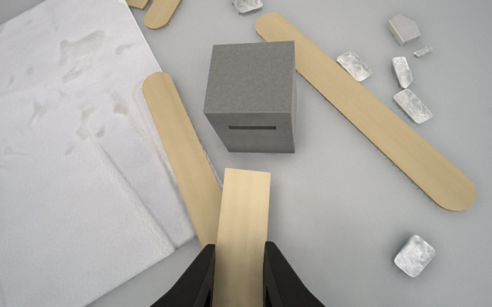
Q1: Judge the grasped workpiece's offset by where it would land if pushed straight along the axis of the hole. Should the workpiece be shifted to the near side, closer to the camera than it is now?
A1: Yes
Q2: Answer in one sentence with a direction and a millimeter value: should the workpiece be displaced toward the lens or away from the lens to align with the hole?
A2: It should be displaced 2 mm toward the lens.
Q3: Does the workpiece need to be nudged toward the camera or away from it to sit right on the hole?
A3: Toward it
